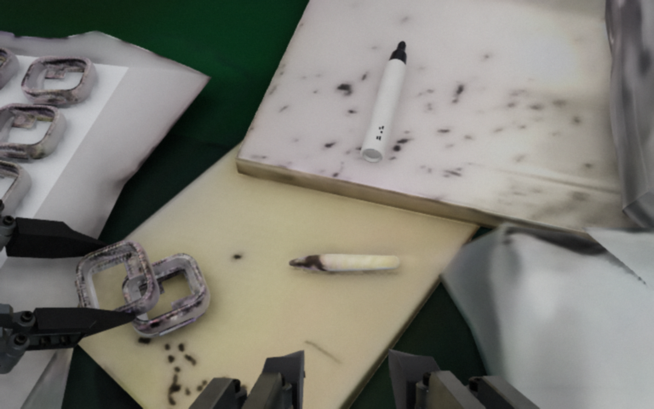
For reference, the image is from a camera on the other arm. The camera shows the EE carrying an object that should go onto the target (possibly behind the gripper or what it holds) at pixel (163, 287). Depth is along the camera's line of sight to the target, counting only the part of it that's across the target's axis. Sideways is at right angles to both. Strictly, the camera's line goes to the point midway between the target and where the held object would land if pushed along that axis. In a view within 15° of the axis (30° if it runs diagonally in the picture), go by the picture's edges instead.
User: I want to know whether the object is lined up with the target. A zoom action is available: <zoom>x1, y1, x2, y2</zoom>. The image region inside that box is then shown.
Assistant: <zoom>0, 89, 320, 409</zoom>
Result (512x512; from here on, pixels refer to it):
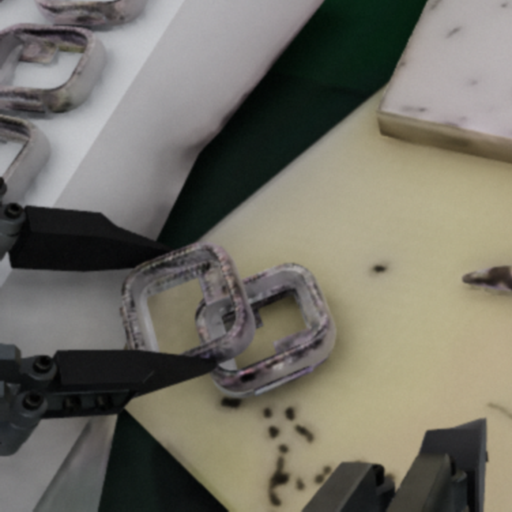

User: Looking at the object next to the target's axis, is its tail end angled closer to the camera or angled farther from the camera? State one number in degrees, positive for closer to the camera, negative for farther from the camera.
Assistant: 0

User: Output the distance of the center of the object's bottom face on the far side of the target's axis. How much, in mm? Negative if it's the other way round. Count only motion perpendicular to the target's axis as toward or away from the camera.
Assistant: 16.5

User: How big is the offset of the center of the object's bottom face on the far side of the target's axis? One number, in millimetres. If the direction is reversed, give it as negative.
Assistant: 16.5

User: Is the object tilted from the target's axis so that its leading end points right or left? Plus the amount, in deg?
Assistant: 1° right
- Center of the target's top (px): (261, 318)
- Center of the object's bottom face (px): (192, 315)
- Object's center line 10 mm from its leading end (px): (183, 303)
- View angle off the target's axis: 31°
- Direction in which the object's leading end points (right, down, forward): [0.02, 0.56, 0.83]
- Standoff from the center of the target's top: 1.4 mm
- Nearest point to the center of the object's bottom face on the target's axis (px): (260, 316)
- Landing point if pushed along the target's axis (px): (193, 316)
